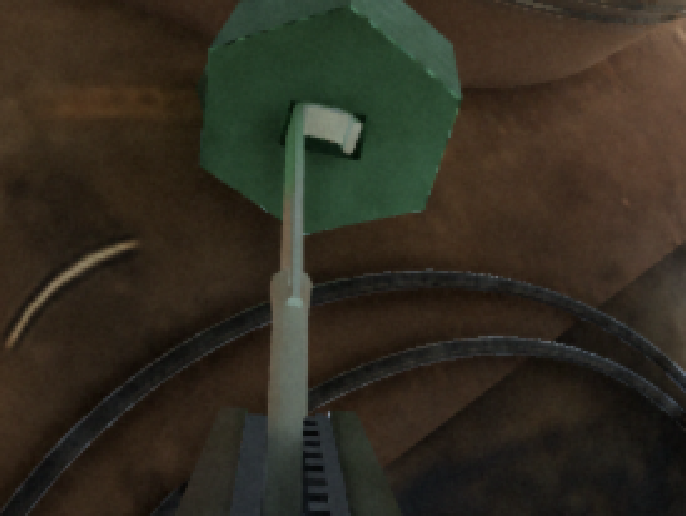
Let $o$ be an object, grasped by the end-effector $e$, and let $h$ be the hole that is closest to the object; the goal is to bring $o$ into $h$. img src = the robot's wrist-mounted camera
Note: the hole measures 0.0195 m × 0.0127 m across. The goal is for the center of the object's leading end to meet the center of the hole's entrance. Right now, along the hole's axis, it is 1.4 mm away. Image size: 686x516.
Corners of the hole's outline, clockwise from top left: (285, 99), (370, 116), (359, 161), (278, 145)
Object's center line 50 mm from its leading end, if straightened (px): (297, 242)
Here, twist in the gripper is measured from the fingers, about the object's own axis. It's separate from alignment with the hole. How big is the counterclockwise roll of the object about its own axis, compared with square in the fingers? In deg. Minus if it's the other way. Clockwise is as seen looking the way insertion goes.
-11.2
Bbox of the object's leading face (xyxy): [292, 98, 354, 140]
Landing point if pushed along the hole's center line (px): (323, 117)
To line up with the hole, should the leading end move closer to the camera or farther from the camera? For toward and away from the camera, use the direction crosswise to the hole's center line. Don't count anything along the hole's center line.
Farther
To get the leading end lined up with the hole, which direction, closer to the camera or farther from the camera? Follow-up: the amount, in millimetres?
Farther, 3.5 mm
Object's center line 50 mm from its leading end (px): (328, 244)
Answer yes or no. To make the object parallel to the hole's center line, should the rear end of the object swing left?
Yes
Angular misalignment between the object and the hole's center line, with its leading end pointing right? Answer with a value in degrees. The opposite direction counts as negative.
-6.1
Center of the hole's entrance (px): (323, 130)
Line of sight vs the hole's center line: 27.3°
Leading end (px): (323, 120)
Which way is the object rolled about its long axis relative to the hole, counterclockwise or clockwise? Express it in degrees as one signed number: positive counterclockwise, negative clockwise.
-4.7
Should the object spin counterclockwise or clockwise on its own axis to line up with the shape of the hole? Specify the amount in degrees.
Counterclockwise, 4.7°
